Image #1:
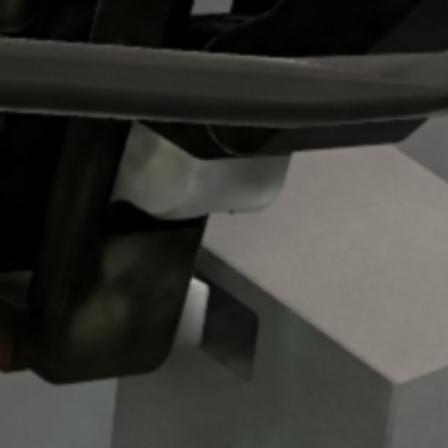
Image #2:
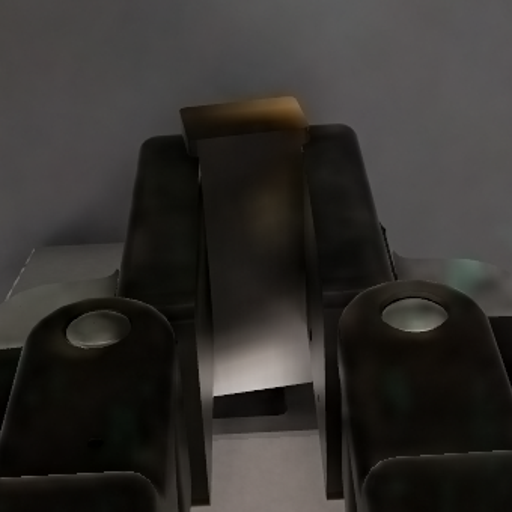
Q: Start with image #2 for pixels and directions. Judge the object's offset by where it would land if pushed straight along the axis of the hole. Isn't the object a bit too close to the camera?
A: Yes

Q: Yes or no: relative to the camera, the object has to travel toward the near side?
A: No

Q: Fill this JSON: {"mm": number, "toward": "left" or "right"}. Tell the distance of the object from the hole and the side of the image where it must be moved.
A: {"mm": 4.1, "toward": "left"}

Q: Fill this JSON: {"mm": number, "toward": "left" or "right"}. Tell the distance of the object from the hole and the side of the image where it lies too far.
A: {"mm": 4.1, "toward": "right"}

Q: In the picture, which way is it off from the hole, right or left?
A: right

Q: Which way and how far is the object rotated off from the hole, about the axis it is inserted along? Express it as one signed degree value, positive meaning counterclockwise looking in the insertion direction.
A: +10°

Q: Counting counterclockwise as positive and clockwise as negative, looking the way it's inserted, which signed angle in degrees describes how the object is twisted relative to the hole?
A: 10°

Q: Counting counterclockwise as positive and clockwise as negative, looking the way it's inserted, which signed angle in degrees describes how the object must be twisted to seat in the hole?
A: -10°

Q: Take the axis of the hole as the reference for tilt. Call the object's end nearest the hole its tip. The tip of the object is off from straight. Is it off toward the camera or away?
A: away
